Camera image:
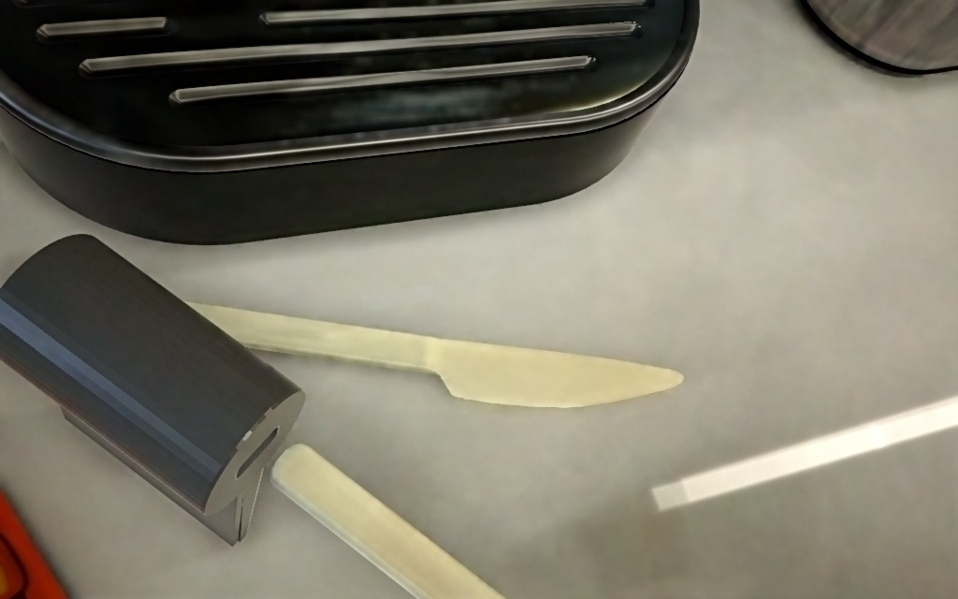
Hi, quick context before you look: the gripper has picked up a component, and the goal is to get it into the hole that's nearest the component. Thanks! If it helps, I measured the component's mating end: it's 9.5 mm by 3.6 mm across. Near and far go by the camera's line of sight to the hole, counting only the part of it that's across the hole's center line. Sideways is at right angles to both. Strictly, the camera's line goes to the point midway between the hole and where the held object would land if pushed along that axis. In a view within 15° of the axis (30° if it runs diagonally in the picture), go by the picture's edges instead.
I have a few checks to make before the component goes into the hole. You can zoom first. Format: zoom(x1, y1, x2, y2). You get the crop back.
zoom(160, 350, 400, 590)
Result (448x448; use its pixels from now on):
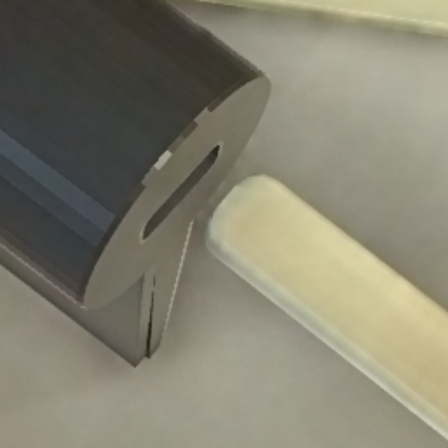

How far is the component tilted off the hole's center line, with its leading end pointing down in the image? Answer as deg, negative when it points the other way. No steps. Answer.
-1.2

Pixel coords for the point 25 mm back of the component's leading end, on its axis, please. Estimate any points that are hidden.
(424,356)

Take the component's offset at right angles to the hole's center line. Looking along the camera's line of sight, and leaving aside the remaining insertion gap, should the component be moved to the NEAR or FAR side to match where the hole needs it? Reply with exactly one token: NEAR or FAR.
NEAR

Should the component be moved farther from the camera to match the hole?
No

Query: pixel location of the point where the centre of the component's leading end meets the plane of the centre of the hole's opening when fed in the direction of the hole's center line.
(197,180)

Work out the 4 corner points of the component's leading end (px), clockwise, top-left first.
(255,160), (249,173), (192,239), (198,227)

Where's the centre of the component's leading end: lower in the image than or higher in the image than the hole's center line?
higher

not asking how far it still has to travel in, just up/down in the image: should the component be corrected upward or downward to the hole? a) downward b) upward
a

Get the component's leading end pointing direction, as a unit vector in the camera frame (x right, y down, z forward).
[-0.79, -0.61, 0.02]

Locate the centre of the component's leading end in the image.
(224,199)

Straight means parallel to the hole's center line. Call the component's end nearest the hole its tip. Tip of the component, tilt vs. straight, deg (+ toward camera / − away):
5.6°

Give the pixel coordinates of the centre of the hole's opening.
(181,191)
